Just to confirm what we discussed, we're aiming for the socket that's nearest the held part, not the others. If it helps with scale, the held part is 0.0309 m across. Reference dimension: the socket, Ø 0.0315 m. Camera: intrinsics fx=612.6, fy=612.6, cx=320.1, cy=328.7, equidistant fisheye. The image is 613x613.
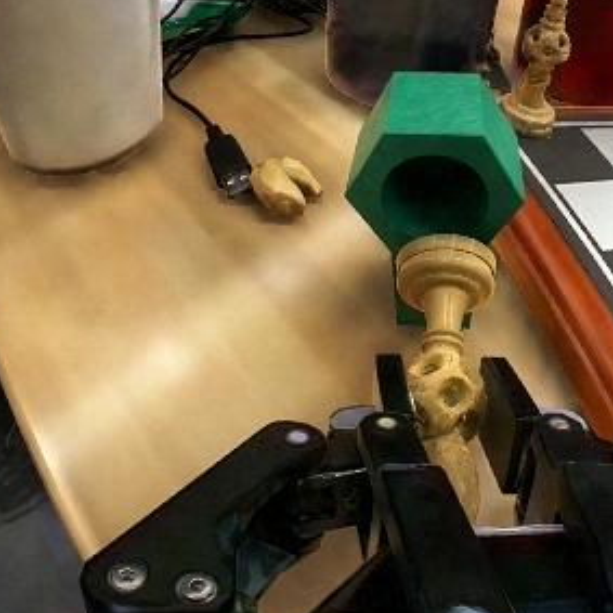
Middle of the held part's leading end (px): [445, 264]
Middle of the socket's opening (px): [434, 200]
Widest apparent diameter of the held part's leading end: 100 px
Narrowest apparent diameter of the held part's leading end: 57 px
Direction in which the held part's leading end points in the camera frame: [0.12, -0.88, 0.46]
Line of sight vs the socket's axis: 39°
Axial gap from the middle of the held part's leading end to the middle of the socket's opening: 4 mm
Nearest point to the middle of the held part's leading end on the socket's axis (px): [433, 208]
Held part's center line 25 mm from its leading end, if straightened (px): [442, 327]
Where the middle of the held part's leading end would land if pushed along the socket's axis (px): [446, 256]
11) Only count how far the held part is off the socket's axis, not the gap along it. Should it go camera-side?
Yes.
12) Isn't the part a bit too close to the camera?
No
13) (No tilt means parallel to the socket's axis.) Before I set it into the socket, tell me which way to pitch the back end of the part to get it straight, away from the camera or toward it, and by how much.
Toward the camera by 11°
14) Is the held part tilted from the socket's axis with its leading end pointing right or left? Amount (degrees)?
Left, 2°
